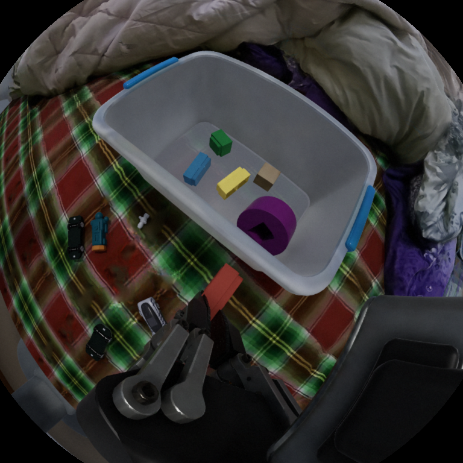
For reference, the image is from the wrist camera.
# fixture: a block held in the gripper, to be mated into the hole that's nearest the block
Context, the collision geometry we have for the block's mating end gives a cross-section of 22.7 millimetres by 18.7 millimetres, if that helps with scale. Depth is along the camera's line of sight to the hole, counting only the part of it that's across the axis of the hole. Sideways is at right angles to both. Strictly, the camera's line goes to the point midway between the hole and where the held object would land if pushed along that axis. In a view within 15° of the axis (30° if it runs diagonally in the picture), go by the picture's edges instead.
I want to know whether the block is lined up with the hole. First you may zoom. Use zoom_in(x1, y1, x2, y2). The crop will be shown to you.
zoom_in(160, 200, 310, 350)
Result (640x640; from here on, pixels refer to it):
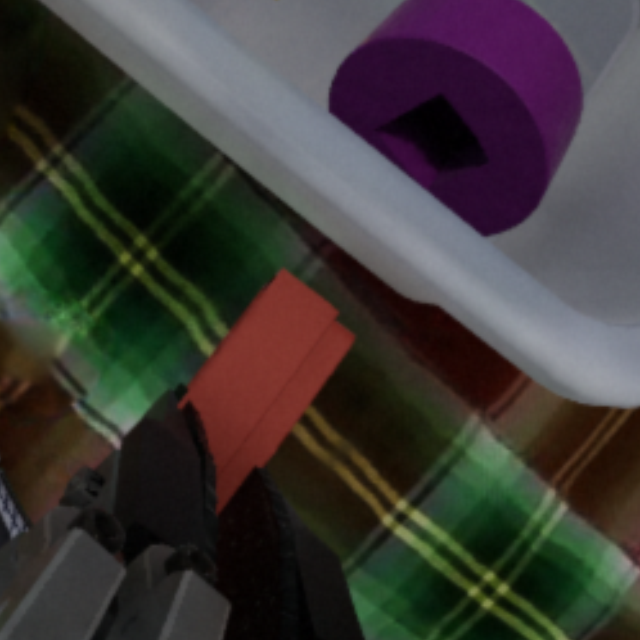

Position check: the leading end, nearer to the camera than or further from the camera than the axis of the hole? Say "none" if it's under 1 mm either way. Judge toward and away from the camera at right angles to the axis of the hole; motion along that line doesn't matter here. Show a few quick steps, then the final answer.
Leading end at (310, 306), hole at (432, 144)
Gap along the axis ≈ 60.1 mm
Pushed straight in, it lands at (439, 135)
Its miss has a component of 11.9 px nearer to the camera
Scale that way ≈ 2.97 px/mm
Offset = 11.9 / 2.97 = 4.0 mm
Answer: Nearer

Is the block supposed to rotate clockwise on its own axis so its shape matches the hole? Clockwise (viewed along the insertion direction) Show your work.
Across its leading end, its midline runs from (272, 277) to (348, 335)
Matched to the hole, that would run from (276, 276) to (344, 335)
So it's rolled about 15° anticlockwise
Answer: Yes

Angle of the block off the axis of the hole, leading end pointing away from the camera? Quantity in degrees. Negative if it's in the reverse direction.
-19

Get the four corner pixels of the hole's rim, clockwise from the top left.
(374, 129), (441, 92), (493, 160), (424, 190)

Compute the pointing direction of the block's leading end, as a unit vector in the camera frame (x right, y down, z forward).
[0.58, -0.72, 0.38]

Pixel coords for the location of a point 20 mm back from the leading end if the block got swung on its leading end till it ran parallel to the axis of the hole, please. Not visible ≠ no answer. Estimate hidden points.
(253, 380)

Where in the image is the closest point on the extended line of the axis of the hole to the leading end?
(304, 314)
